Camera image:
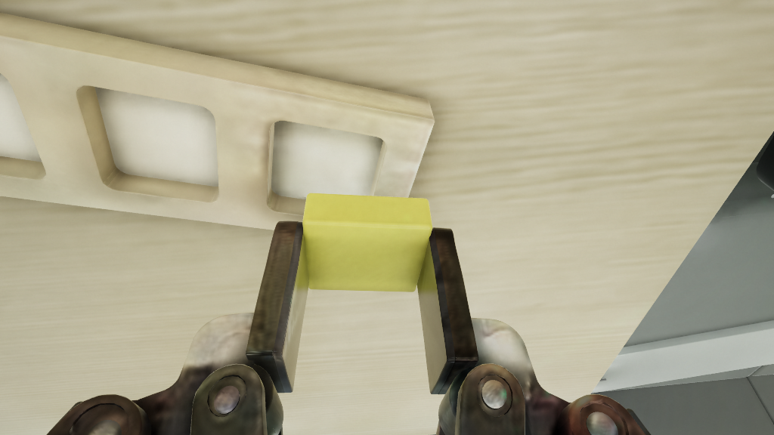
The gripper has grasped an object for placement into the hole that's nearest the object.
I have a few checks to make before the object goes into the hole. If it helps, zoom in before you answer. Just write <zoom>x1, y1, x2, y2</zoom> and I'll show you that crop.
<zoom>230, 20, 560, 350</zoom>
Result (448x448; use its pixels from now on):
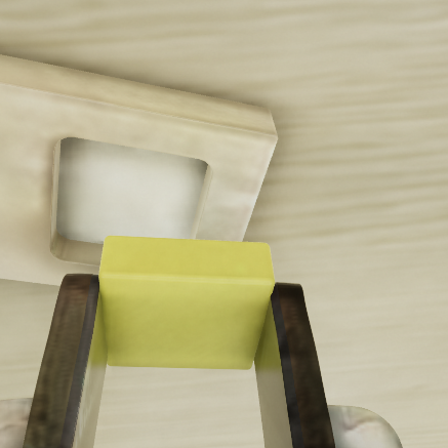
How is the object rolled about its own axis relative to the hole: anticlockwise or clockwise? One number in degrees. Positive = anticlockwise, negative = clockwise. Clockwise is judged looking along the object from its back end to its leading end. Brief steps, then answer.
Across its leading end, its midline runs from (108, 284) to (258, 290)
Matched to the hole, that would run from (108, 277) to (255, 296)
So it's rolled about 8° anticlockwise
Final answer: 8
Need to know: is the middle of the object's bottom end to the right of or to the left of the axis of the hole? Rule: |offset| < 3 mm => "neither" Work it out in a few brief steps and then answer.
Leading end at (184, 287), hole at (127, 214)
Gap along the axis ≈ 23.7 mm
Pushed straight in, it lands at (182, 220)
Its miss has a component of 55.4 px to the right
Scale that way ≈ 4.15 px/mm
Offset = 55.4 / 4.15 = 13.3 mm
Final answer: right
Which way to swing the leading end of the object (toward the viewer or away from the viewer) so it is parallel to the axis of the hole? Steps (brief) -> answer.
Leading end at (184, 287)
10 mm back along its center line: (183, 325)
If it were straight, that would be at (184, 322)
The difference has a component of 3.0 px away from the viewer
At about 3.45 px/mm, that's 3.0 / 3.45 = 0.9 mm
Its back end leans asin(0.9 / 10) = 5° that way, so its leading end points toward the viewer
Final answer: away
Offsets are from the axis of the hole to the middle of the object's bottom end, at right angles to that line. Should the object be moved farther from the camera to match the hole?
No
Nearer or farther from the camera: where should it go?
nearer
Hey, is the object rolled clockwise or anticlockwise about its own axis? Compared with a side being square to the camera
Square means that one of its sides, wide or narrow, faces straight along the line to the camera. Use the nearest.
clockwise
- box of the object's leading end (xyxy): [104, 232, 270, 331]
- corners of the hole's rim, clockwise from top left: (54, 132), (216, 162), (185, 278), (48, 259)
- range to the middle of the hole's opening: 12.9 cm
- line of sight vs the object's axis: 49°
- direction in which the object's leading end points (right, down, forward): [-0.03, -0.73, 0.69]
